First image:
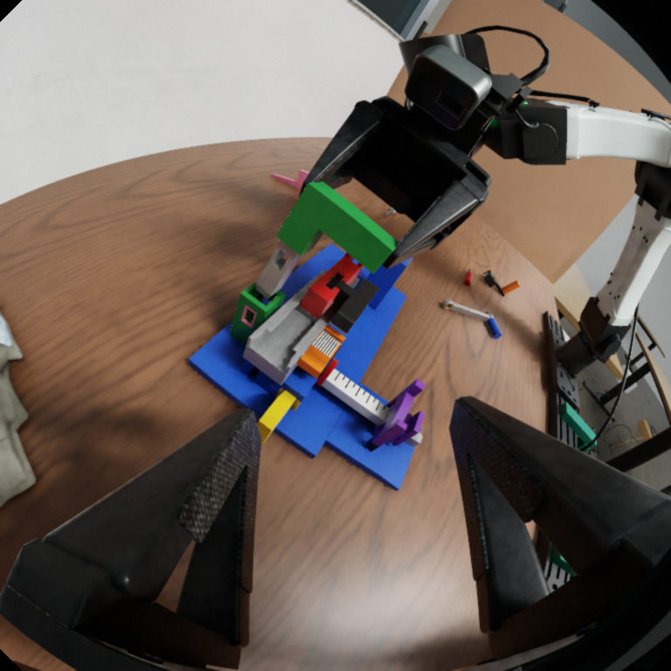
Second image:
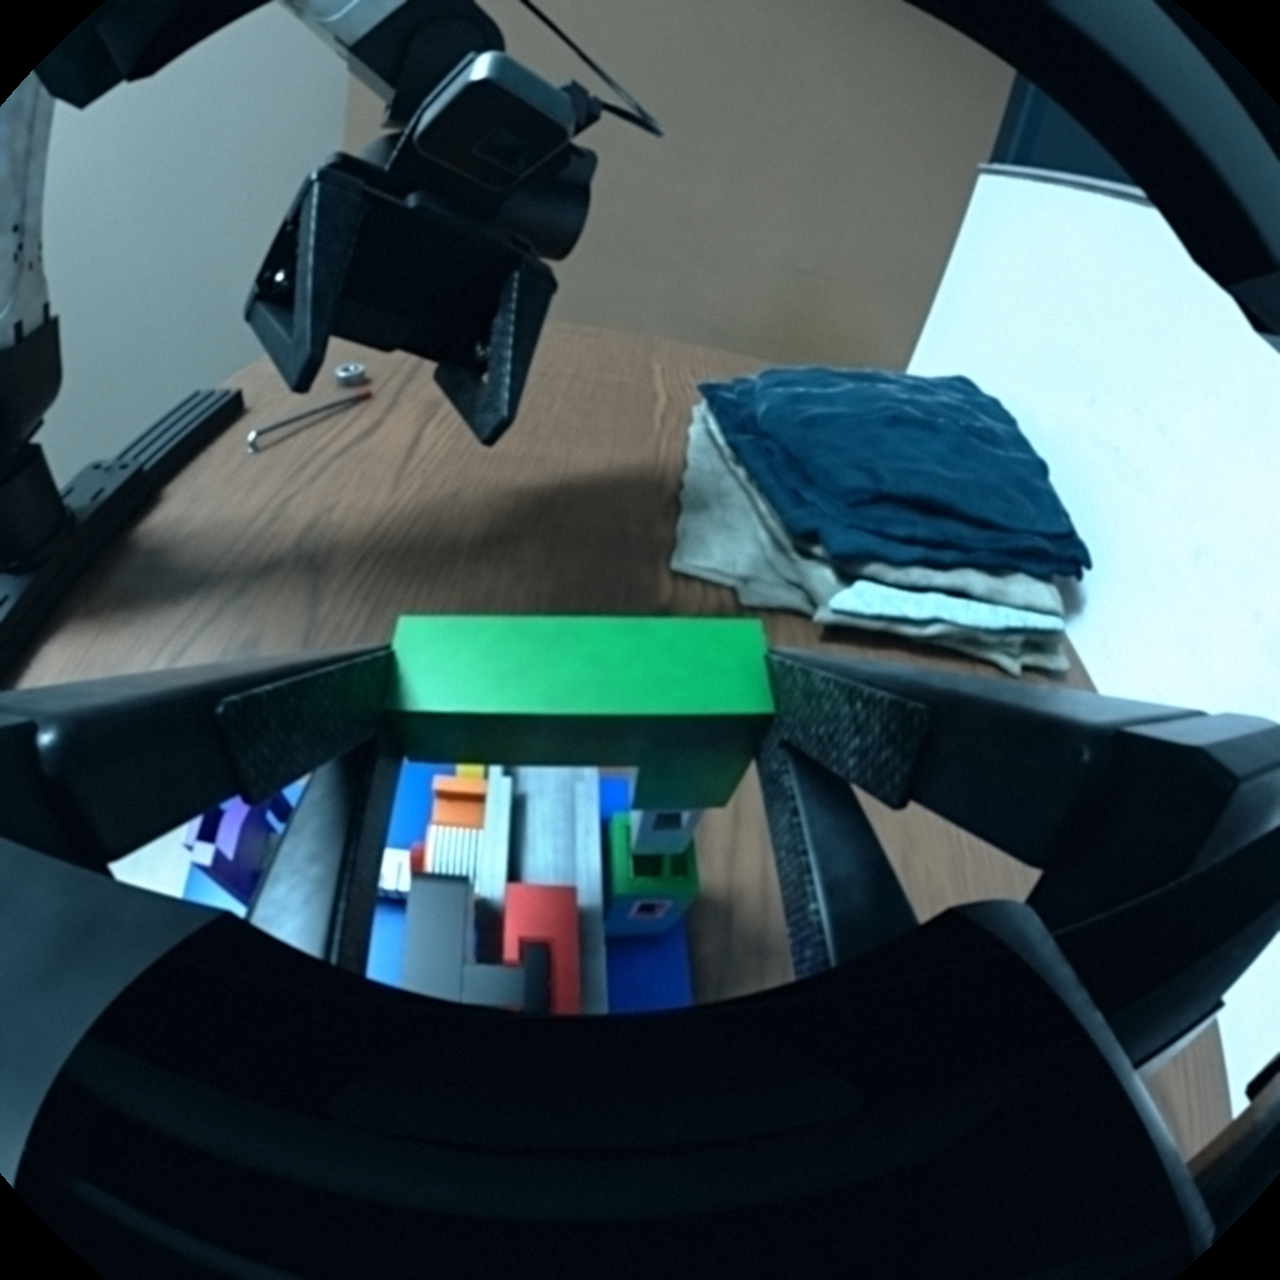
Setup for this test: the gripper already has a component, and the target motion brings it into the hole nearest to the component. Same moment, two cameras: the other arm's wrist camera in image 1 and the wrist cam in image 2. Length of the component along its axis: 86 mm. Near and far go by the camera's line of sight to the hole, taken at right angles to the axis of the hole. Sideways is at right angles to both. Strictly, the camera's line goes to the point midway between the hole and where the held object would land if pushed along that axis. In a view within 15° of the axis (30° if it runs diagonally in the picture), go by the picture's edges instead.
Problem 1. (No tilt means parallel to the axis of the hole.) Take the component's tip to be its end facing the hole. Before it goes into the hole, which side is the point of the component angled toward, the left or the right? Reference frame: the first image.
It's angled toward the left.

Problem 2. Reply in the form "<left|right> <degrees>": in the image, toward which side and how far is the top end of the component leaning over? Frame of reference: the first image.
right 8

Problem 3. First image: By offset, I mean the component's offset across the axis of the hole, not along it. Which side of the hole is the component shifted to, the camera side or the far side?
The camera side, 3.1 mm.

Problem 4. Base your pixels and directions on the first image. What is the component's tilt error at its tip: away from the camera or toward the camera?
The tip is off by 3° toward the camera.
